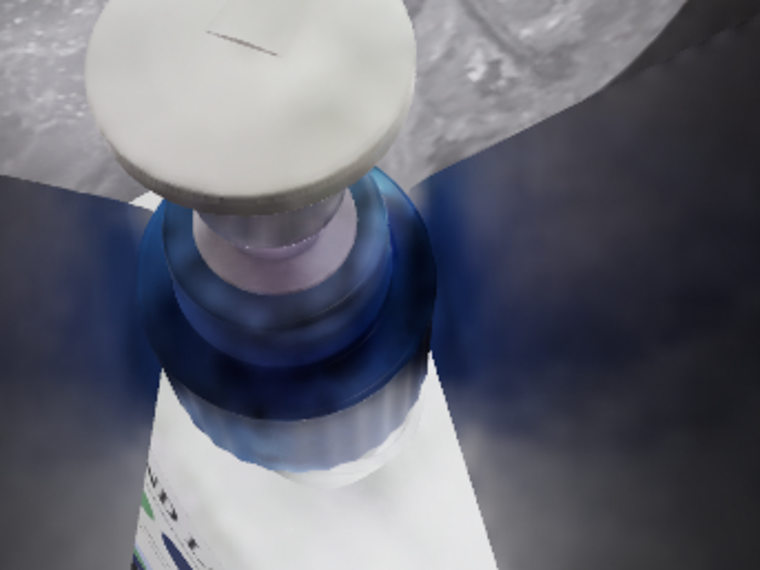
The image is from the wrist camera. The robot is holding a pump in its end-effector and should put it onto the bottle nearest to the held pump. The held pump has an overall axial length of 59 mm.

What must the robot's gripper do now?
Tilt the pump's rear end 15° to the right and 4° toward the bottom of the picture, pivoting on its leading end. Move the pump 12.1 mm to the right and 3.1 mm toward the top of the picture. Then guide it straight on.

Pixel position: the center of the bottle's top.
(335, 375)

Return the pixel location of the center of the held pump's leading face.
(295, 338)

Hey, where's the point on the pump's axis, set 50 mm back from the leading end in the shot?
(256, 101)

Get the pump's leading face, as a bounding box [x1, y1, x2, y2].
[166, 221, 429, 474]

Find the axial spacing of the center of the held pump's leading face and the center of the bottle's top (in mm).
28.0 mm

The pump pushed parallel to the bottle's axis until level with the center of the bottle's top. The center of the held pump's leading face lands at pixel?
(253, 395)

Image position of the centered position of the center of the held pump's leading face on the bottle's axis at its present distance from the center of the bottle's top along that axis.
(393, 315)
